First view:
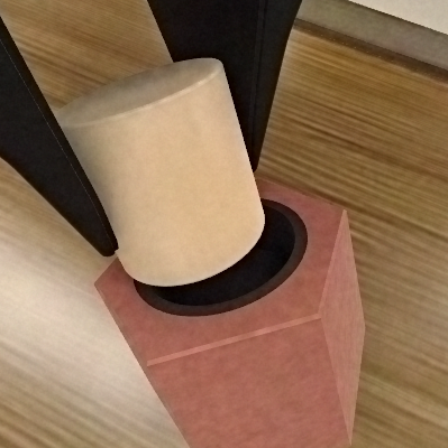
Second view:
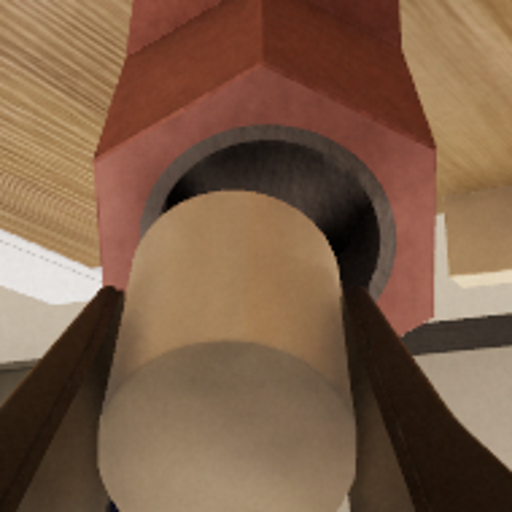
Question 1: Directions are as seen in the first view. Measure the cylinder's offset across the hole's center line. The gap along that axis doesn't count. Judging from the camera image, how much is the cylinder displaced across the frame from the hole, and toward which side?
3.9 mm toward the left
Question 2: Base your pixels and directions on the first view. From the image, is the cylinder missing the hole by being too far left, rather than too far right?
Yes
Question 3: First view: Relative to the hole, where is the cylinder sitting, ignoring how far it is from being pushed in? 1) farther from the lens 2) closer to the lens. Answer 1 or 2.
2
